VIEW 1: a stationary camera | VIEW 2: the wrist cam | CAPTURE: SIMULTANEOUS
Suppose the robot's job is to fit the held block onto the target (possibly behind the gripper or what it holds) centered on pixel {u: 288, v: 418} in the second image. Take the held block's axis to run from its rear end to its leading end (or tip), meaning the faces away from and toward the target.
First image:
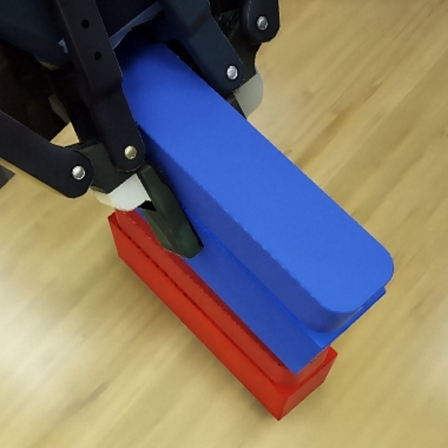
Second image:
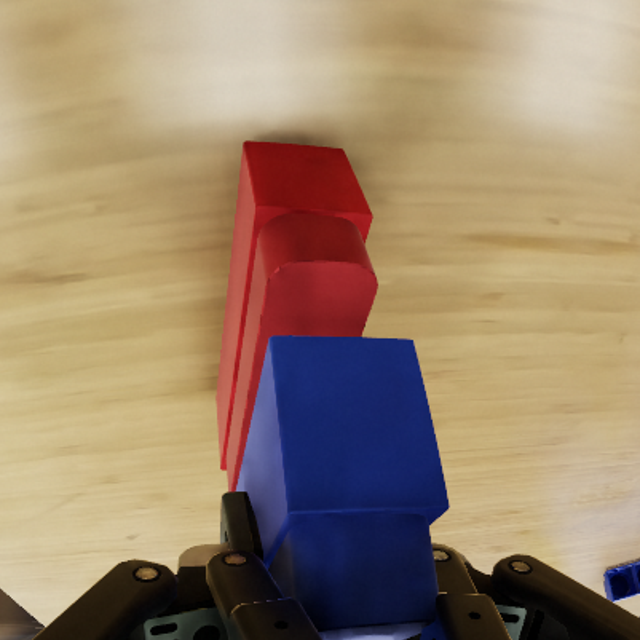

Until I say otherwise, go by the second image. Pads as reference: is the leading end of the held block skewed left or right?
Left
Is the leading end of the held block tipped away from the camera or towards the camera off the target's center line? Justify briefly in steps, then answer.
If it were straight, the held block would be seen about 58° from end-on
It's seen about 67° from end-on
Its rear end leans 67 - 58 = 9° away from the camera, so its leading end points towards the camera
=> Towards
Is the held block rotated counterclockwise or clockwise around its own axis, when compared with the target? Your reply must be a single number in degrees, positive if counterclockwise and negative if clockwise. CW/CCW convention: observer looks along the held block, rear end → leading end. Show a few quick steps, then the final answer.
Across its leading end, its midline runs from (241, 463) to (344, 461)
Matched to the target, that would run from (241, 462) to (344, 461)
So it's rolled about 1° counterclockwise
=> 1
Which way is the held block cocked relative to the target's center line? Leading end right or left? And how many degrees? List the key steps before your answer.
Leading end at (294, 462)
30 mm back along its center line: (304, 560)
If it were straight, that would be at (306, 554)
The difference has a component of 2.7 px left
At about 3.61 px/mm, that's 2.7 / 3.61 = 0.7 mm
Its rear end leans asin(0.7 / 30) = 1° that way, so its leading end points right
=> Right, 1°
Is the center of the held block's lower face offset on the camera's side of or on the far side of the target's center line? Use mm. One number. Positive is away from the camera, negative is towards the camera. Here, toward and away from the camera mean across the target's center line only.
-0.1
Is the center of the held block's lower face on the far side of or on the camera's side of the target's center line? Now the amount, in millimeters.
Camera's side, 0.1 mm
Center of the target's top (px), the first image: (214, 258)
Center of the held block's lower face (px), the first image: (213, 239)
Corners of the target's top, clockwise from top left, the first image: (103, 193), (150, 158), (343, 334), (291, 379)
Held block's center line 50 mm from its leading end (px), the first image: (229, 173)
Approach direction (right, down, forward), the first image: [0.12, 0.38, 0.92]
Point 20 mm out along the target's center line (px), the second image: (296, 473)
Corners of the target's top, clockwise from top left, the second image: (269, 258), (387, 266), (297, 512), (226, 513)
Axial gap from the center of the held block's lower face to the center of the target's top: 16.1 mm
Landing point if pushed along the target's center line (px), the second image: (287, 418)
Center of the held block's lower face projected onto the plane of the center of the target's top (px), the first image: (213, 258)
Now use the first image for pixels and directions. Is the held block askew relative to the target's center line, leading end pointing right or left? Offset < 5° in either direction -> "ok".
Left
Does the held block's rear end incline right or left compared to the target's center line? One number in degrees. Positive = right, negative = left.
6
